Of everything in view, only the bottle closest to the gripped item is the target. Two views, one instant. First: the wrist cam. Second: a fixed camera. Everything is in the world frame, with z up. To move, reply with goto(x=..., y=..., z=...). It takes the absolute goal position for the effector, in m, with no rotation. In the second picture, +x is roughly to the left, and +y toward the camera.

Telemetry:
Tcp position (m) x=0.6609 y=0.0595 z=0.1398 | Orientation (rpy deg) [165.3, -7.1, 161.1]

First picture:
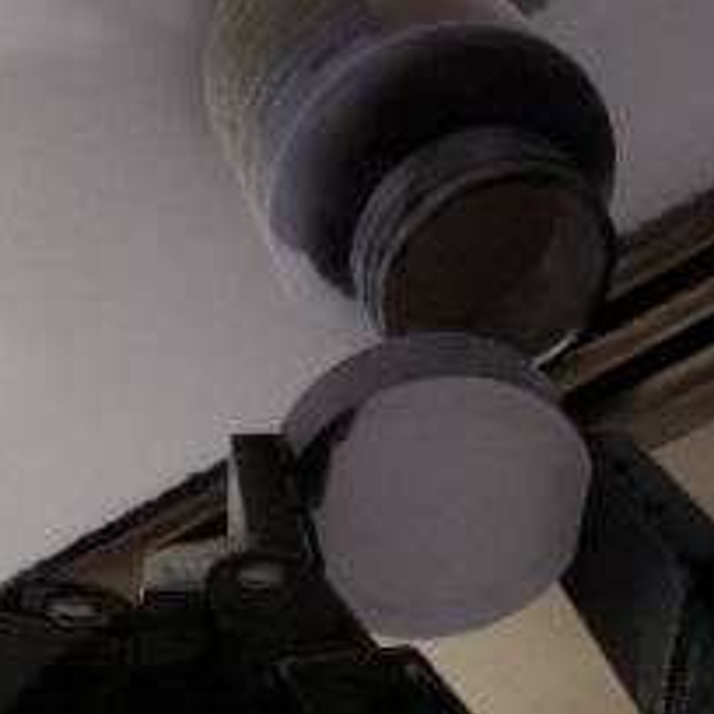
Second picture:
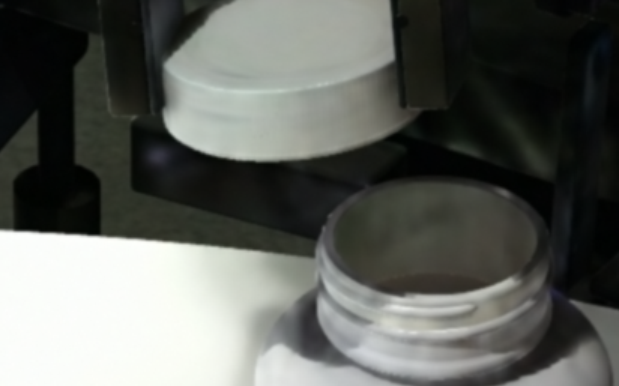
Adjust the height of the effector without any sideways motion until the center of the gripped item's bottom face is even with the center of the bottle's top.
goto(x=0.6609, y=0.0595, z=0.1113)
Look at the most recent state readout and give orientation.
[165.3, -7.1, 161.1]
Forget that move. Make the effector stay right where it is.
goto(x=0.6609, y=0.0595, z=0.1398)
